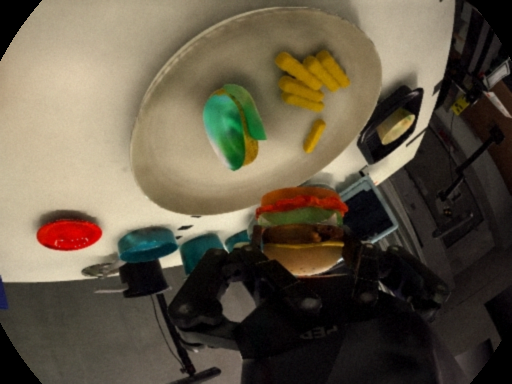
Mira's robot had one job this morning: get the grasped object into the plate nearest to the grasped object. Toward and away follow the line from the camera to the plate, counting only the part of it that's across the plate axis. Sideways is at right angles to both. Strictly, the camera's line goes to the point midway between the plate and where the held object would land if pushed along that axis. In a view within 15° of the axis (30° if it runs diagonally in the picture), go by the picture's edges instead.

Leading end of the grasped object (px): x=299, y=199
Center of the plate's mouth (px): x=278, y=149
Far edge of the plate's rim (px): x=298, y=185
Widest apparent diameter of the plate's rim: 271 px
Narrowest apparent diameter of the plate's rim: 170 px
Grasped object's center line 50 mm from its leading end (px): x=300, y=257
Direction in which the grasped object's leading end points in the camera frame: [0.03, -0.95, 0.31]
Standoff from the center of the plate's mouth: 48.1 mm
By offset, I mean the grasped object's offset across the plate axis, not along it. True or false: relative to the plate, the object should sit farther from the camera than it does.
False
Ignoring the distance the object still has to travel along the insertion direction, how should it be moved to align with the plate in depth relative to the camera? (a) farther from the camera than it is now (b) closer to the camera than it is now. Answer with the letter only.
b
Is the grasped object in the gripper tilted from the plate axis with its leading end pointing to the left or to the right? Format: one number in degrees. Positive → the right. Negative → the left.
26
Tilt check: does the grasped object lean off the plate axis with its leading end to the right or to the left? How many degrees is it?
Right, 26 deg
